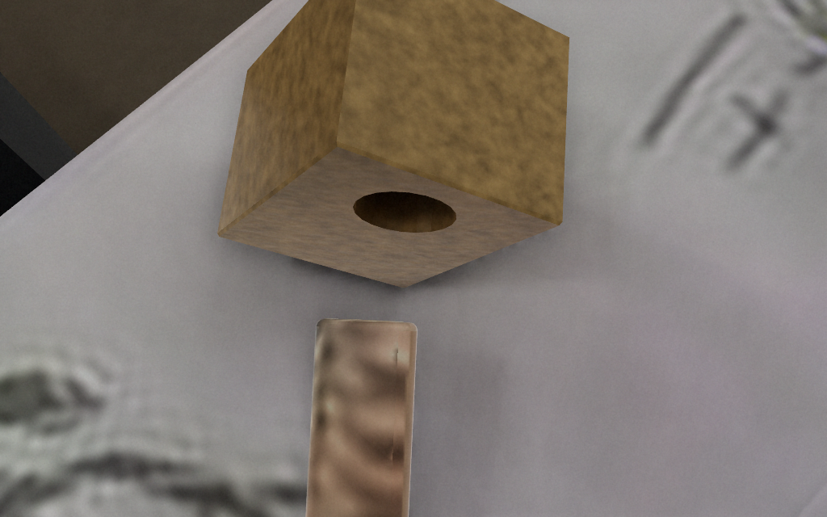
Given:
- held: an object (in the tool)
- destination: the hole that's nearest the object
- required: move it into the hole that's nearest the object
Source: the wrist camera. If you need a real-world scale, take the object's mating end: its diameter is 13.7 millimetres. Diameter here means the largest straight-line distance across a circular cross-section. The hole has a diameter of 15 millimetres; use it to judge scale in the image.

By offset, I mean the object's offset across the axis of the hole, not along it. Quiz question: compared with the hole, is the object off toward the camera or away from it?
Toward it

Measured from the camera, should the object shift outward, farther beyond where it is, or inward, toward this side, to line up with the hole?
Outward

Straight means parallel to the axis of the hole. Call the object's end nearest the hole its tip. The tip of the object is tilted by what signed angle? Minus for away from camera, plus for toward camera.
+16°

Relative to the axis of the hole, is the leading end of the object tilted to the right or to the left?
Left

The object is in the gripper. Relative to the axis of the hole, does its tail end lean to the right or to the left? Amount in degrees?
3° right

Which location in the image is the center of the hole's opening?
(404, 213)

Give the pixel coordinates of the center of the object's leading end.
(367, 320)

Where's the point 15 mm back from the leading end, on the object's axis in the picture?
(361, 432)

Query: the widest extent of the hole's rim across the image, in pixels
103

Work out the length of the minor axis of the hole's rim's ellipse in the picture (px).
39

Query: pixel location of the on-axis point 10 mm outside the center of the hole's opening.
(397, 278)

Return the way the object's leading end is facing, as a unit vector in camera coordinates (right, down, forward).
[0.05, -1.00, 0.06]

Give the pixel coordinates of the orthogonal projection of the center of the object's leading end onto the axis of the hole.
(392, 328)

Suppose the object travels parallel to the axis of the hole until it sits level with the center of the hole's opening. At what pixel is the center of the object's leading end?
(380, 202)

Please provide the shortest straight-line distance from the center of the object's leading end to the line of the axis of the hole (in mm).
5
